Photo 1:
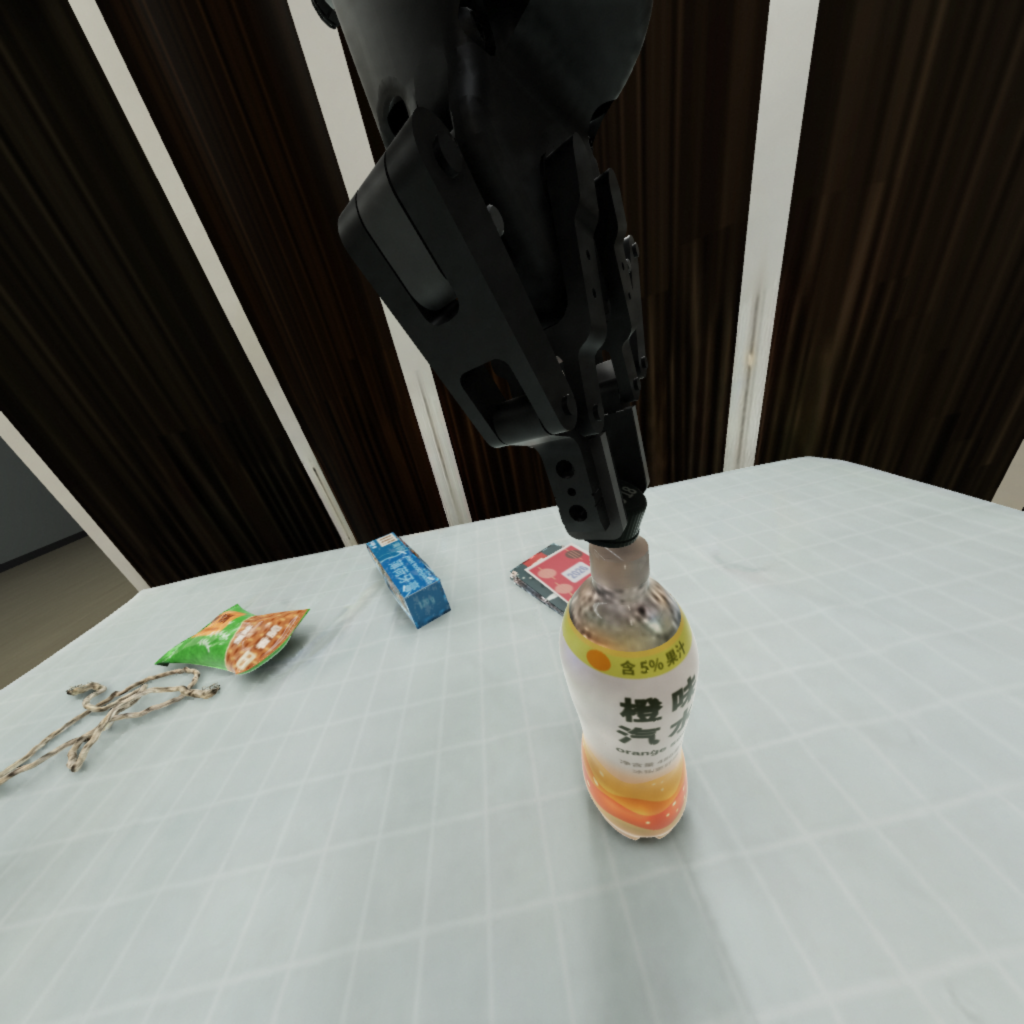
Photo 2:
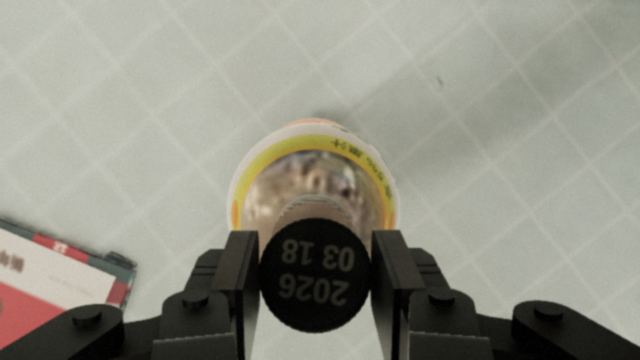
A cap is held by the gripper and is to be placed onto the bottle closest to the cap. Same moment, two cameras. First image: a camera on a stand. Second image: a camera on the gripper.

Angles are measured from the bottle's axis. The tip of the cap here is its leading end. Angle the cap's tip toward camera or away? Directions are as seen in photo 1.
toward

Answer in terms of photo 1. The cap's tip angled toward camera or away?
away

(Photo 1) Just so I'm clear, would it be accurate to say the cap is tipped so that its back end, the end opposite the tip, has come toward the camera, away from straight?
Yes

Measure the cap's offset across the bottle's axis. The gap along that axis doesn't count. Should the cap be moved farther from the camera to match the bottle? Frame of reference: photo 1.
No

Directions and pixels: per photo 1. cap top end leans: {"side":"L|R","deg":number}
{"side":"R","deg":17.1}

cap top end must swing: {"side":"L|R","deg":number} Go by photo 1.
{"side":"L","deg":17.1}

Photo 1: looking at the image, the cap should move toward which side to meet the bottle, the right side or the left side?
the right side

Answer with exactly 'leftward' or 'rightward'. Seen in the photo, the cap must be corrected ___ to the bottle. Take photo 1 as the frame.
rightward

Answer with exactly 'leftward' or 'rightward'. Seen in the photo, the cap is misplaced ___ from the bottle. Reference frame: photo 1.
leftward
